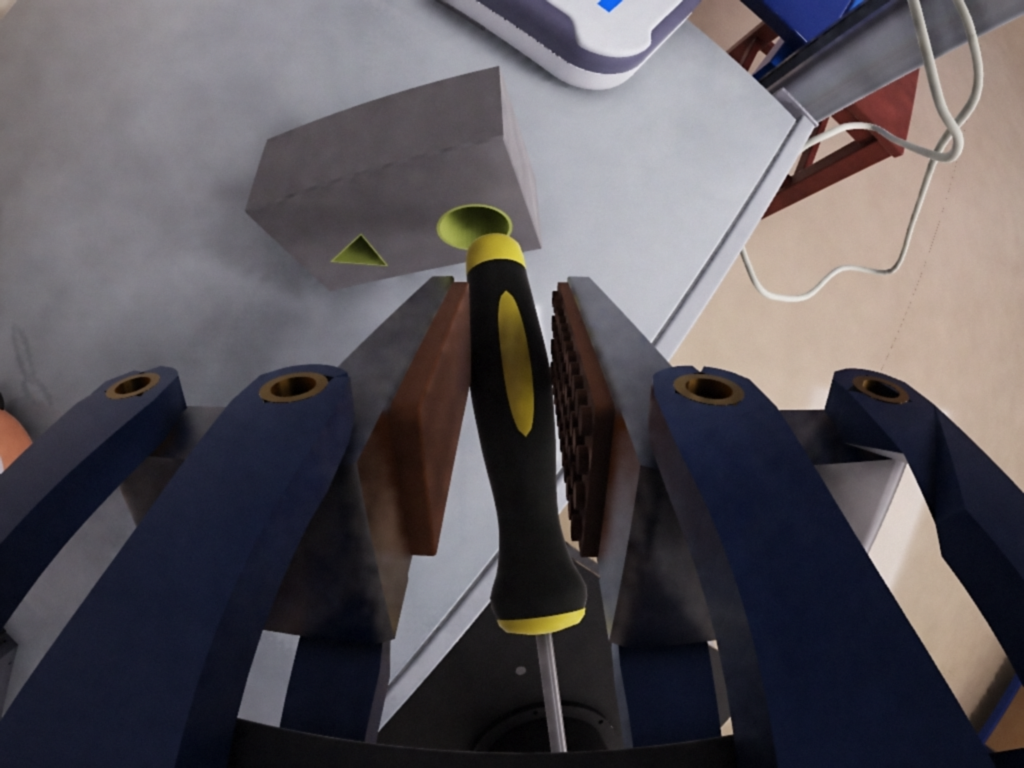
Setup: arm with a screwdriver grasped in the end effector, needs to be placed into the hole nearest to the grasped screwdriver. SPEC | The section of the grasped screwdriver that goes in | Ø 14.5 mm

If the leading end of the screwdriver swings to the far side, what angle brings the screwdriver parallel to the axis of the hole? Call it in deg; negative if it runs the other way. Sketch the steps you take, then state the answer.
If it were straight, the screwdriver would be seen about 54° from end-on
It's seen about 53° from end-on
Its tail end leans 54 - 53 = 1° to the near side, so its leading end points to the far side
Answer: -1
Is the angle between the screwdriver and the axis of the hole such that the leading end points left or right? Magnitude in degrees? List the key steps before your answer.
Leading end at (492, 243)
50 mm back along its center line: (519, 452)
If it were straight, that would be at (501, 454)
The difference has a component of 18.5 px right
At about 5.1 px/mm, that's 18.5 / 5.1 = 3.6 mm
Its tail end leans asin(3.6 / 50) = 4° that way, so its leading end points left
Answer: Left, 4 degrees
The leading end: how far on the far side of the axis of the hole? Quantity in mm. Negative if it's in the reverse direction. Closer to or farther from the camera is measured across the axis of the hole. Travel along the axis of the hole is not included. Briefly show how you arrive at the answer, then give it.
Leading end at (492, 243), hole at (474, 228)
Gap along the axis ≈ 9.1 mm
Pushed straight in, it lands at (491, 213)
Its miss has a component of 14.1 px to the near side
Scale that way ≈ 2.46 px/mm
Offset = 14.1 / 2.46 = 5.7 mm
Answer: -5.7
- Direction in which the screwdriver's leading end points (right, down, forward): [-0.12, -0.93, 0.35]
